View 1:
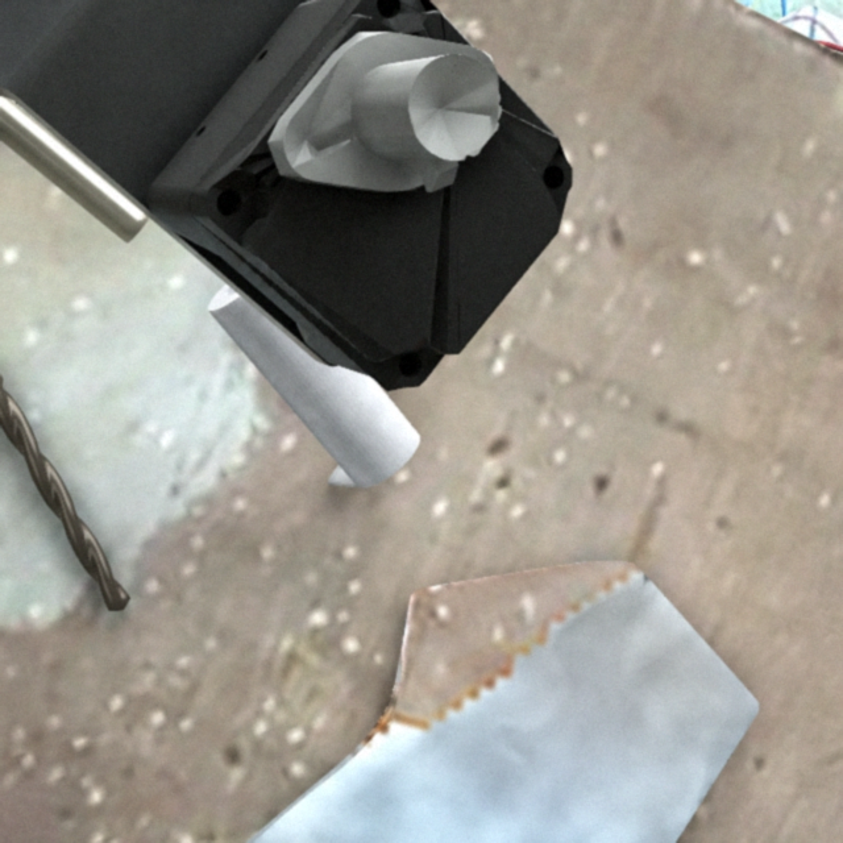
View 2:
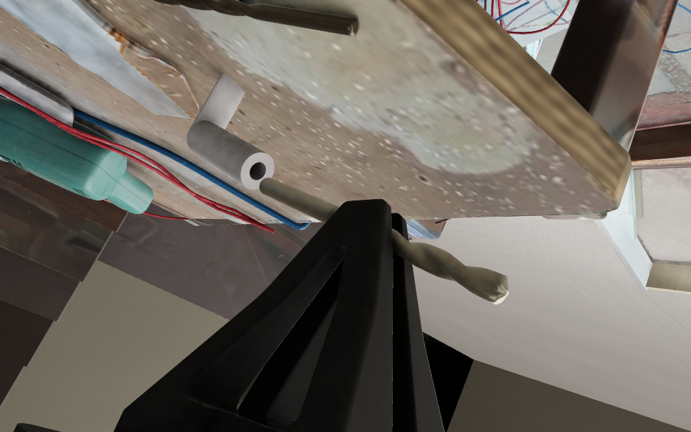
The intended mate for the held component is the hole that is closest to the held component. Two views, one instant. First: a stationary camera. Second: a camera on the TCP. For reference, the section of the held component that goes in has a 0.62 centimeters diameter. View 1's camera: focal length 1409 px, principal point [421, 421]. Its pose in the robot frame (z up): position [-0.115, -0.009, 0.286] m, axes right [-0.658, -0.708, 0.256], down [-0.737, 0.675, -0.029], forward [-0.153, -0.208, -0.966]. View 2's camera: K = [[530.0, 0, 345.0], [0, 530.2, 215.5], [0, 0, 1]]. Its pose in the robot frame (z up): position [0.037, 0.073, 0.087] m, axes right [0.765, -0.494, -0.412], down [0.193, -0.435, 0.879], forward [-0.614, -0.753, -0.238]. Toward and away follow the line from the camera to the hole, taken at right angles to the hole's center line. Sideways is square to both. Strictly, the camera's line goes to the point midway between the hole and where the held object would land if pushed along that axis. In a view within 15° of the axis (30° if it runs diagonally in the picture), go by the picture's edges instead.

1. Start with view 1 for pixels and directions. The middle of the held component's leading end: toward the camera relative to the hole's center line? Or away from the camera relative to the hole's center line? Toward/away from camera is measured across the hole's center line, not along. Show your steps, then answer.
View 1: leading end at [138, 229], hole at [241, 282]
View 2: leading end at [267, 186], hole at [257, 171]
Let g be the gap along the axis, d the offset away from view 1's camera, and s the offset to the right in view 1
s ≈ -7.6 mm
In view 1 it looks 17.6 mm out along the axis: 0.98 g + 0.22 d = 17.6
In view 2 it looks 2.6 mm across the axis (down is positive): -0.96 d + 0.27 s = 2.6
Solving: g = 19.0 mm, d = -4.8 mm
Answer: toward
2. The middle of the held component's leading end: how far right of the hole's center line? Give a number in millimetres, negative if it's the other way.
-7.6
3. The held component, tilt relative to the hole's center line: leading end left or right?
right
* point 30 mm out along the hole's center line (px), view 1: [128, 147]
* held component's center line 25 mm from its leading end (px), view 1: [16, 129]
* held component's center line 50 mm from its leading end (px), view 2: [355, 225]
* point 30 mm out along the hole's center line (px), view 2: [305, 200]
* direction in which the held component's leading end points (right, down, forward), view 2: [-0.59, -0.26, 0.77]
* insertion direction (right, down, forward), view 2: [-0.65, -0.39, 0.65]
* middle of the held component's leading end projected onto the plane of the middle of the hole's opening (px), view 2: [238, 167]
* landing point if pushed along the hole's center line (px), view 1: [211, 315]
